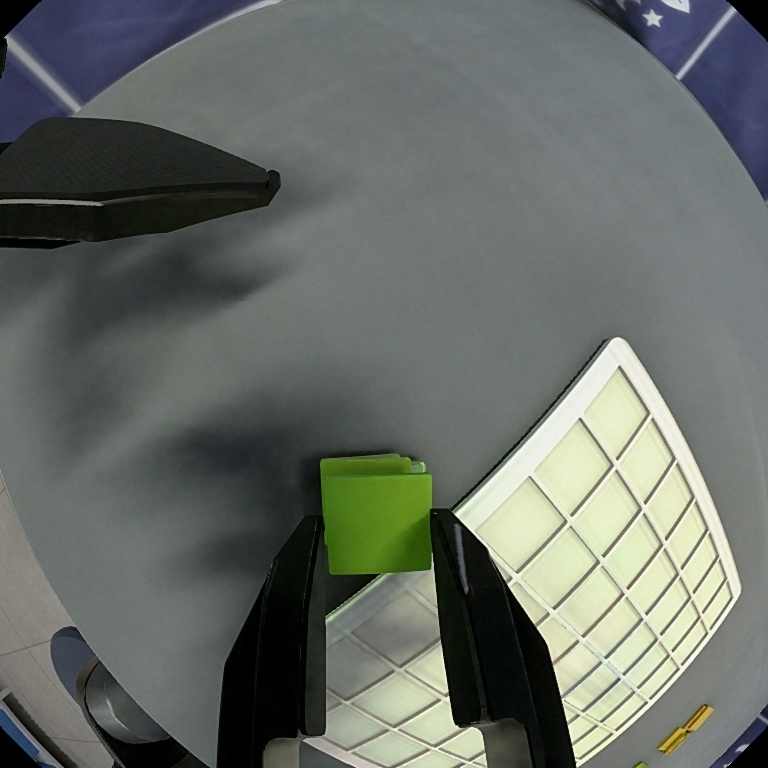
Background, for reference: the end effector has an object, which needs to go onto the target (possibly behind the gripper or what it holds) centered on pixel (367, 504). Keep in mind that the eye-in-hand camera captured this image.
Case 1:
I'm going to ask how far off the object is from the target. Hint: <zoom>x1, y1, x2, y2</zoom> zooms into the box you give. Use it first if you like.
<zoom>290, 430, 460, 600</zoom>
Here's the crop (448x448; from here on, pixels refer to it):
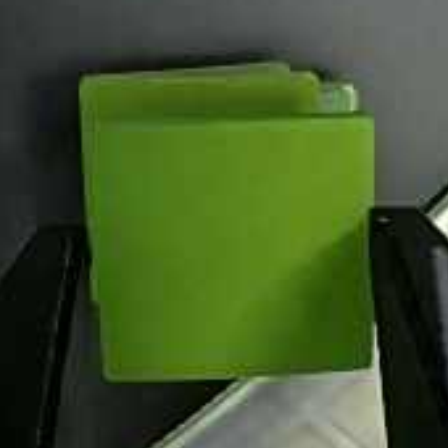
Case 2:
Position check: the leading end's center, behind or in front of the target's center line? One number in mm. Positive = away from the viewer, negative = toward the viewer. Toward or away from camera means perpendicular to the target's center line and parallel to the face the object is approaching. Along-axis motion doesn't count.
1.7
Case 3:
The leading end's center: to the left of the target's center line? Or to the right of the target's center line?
Right
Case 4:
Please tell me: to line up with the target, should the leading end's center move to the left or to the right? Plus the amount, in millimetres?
2.5 mm left
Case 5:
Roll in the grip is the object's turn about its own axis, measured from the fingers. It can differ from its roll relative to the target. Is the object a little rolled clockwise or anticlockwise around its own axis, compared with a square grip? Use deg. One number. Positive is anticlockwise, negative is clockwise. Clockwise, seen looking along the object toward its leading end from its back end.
1.2
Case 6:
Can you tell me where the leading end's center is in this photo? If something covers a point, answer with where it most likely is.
[234, 246]
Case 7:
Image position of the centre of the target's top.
[203, 195]
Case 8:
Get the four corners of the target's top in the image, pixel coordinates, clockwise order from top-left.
[77, 81], [319, 73], [323, 297], [91, 306]
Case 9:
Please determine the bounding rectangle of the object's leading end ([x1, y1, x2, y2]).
[91, 109, 368, 367]
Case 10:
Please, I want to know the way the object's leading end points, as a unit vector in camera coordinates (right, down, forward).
[-0.07, 0.06, 1.00]
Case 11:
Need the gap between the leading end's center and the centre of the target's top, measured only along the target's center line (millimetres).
14.2
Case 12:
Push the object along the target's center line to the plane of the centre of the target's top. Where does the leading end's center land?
[227, 206]
